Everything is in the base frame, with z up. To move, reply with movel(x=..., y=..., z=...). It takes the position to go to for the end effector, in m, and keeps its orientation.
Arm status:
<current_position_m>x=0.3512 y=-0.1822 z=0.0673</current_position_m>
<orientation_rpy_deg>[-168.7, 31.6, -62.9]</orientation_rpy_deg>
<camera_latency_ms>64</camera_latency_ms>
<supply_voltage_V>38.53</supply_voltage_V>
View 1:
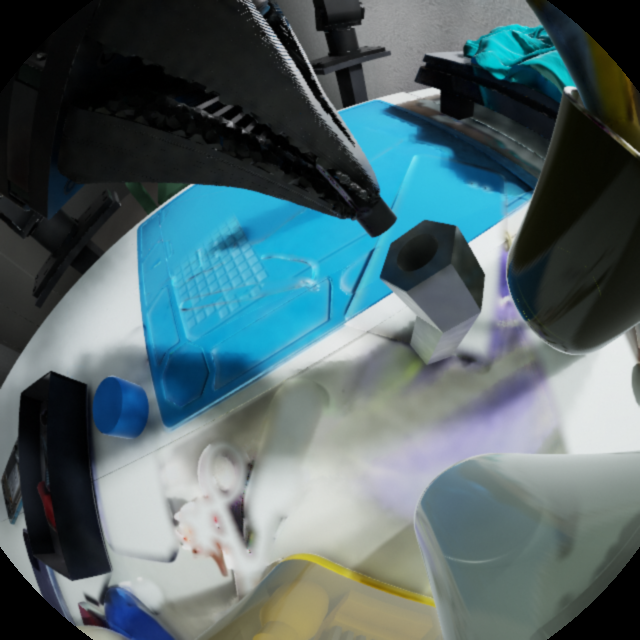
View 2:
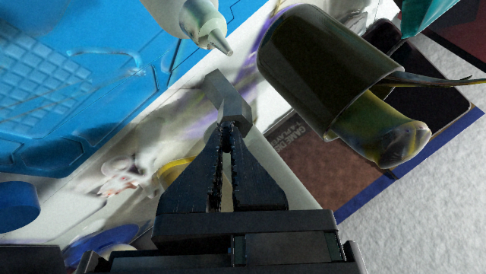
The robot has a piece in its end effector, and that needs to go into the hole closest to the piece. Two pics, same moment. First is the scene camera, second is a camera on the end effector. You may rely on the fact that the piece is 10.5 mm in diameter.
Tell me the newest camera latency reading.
64 ms

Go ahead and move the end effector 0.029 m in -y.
movel(x=0.3512, y=-0.2112, z=0.0673)
